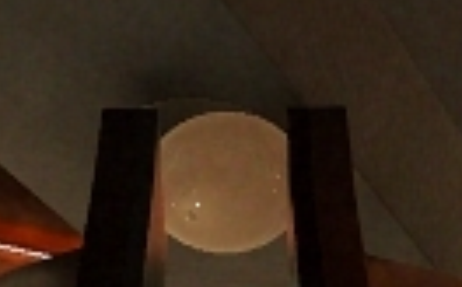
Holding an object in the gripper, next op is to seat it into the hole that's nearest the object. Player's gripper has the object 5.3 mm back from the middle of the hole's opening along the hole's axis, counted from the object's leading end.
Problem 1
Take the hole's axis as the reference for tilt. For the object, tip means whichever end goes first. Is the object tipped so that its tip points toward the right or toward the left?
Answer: Its tip points toward the left.
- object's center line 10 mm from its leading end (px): (224,215)
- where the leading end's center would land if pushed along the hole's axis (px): (229,126)
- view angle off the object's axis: 38 deg
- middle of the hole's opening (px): (201,144)
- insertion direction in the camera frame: [0.12, -0.85, 0.52]
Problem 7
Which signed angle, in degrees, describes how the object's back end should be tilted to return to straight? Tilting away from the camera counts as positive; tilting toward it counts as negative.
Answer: +23°
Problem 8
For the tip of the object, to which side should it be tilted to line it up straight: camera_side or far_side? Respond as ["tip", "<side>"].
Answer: ["tip", "camera_side"]
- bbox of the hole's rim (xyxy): [116, 98, 288, 186]
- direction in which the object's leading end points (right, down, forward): [0.06, -0.59, 0.81]
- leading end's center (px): (225,163)
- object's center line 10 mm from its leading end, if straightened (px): (218,235)
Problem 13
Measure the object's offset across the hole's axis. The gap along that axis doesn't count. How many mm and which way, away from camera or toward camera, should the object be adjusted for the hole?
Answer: 5 mm away from the camera.
